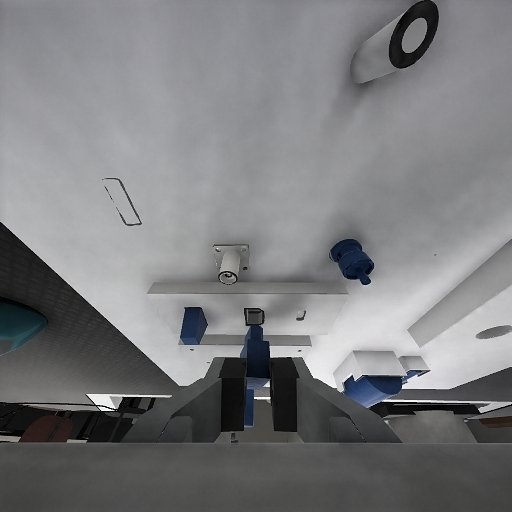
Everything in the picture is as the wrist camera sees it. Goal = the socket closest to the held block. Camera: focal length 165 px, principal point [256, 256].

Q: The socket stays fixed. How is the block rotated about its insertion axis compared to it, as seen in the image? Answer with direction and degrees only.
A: clockwise 15 degrees

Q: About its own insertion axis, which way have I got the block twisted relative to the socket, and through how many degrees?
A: Clockwise, through 15 degrees.

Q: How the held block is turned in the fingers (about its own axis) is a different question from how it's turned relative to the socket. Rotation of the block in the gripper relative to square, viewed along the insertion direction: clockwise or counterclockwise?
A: Clockwise

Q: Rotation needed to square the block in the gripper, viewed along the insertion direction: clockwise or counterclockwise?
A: Counterclockwise

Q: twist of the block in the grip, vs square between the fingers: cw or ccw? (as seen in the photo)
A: cw
